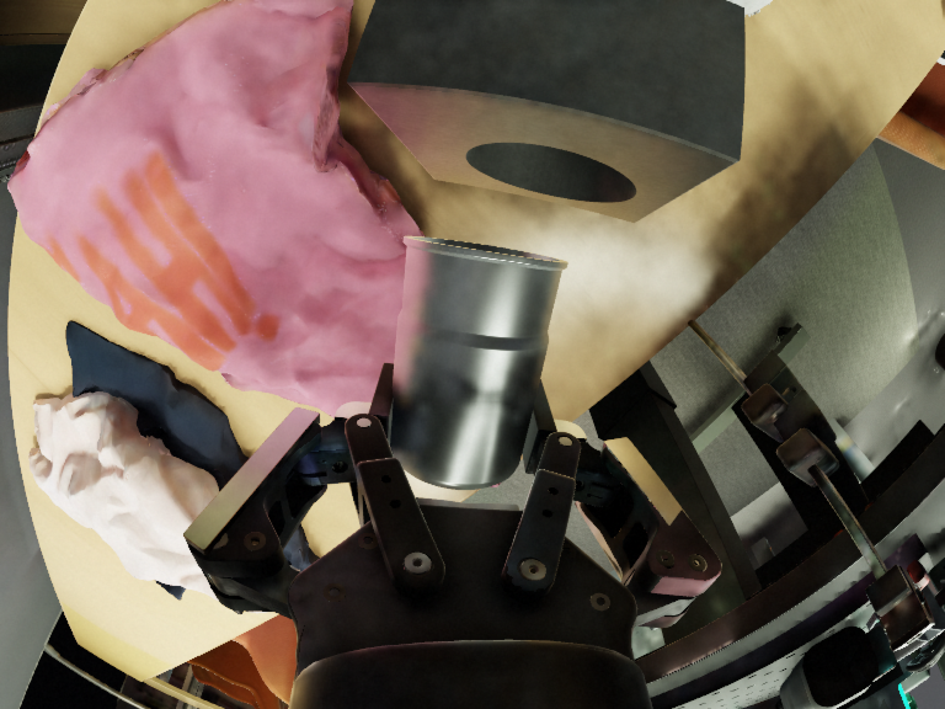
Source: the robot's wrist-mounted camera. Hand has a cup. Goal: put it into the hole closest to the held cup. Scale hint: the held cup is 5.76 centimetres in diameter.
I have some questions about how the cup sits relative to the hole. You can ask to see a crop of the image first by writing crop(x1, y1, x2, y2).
crop(170, 70, 720, 620)
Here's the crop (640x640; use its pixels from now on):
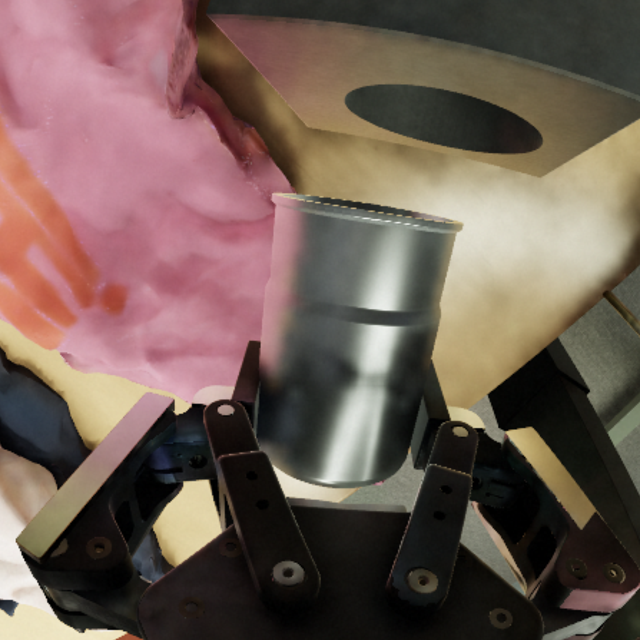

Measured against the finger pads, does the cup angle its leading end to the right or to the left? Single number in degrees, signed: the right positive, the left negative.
1

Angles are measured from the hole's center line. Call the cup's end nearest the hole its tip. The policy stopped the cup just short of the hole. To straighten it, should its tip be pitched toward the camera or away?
Its tip should be pitched away from the camera.

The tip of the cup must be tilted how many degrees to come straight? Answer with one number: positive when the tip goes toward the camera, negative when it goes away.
-7°

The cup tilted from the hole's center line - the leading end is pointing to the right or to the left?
Left

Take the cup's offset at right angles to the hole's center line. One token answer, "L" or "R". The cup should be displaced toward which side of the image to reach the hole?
R
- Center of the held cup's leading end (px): (368,206)
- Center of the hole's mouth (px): (443,123)
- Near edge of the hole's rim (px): (456,92)
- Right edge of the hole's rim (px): (538,148)
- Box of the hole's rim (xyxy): [344, 84, 542, 154]
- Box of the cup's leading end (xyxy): [272, 192, 463, 223]
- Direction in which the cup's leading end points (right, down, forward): [0.15, -0.95, -0.29]
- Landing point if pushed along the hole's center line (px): (389,110)
